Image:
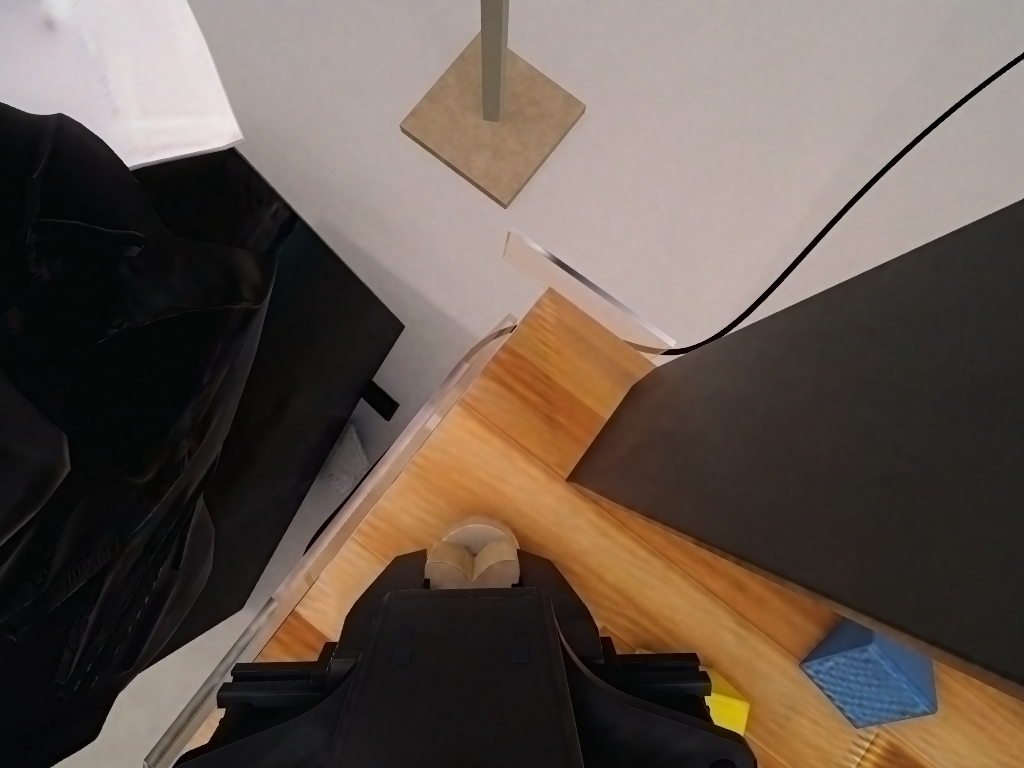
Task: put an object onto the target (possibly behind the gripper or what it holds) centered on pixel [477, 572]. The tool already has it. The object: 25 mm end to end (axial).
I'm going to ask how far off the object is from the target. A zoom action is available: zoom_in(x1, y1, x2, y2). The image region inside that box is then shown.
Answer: zoom_in(360, 460, 580, 680)
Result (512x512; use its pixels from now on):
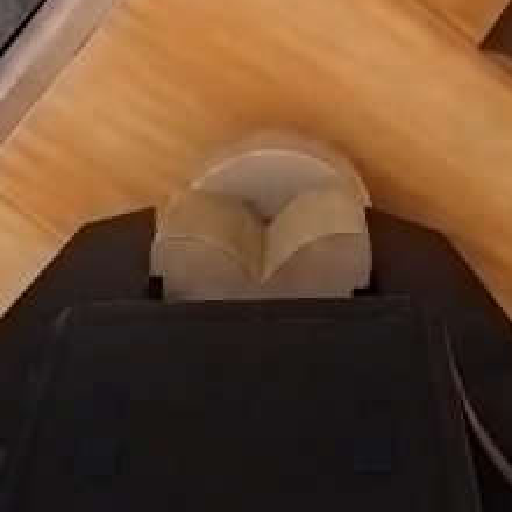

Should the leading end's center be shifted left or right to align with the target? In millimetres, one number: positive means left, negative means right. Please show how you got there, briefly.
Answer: Leading end at (267, 282), target at (272, 262)
Gap along the axis ≈ 3.7 mm
Pushed straight on, it lands at (268, 276)
Its miss has a component of 4.0 px left
Scale that way ≈ 7.71 px/mm
Offset = 4.0 / 7.71 = 0.5 mm
So: -0.5

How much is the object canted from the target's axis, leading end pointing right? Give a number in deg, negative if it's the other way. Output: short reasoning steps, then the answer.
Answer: Leading end at (267, 282)
10 mm back along its center line: (265, 306)
If it were straight, that would be at (265, 300)
The difference has a component of 0.7 px right
At about 8.36 px/mm, that's 0.7 / 8.36 = 0.1 mm
Its rear end leans asin(0.1 / 10) = 1° that way, so its leading end points left
So: -1

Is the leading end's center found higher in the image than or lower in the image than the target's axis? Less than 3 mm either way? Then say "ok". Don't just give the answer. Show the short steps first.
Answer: Leading end at (267, 282), target at (272, 262)
Gap along the axis ≈ 3.7 mm
Pushed straight on, it lands at (268, 276)
Its miss has a component of 14.4 px down in the image
Scale that way ≈ 7.95 px/mm
Offset = 14.4 / 7.95 = 1.8 mm
So: ok

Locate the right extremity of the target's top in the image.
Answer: (383, 261)

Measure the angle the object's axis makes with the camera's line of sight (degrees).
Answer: 15 degrees

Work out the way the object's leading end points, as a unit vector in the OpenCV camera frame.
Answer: [-0.04, 0.06, 1.00]

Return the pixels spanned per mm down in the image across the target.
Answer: 7.9

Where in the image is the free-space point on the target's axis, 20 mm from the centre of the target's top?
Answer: (268, 296)
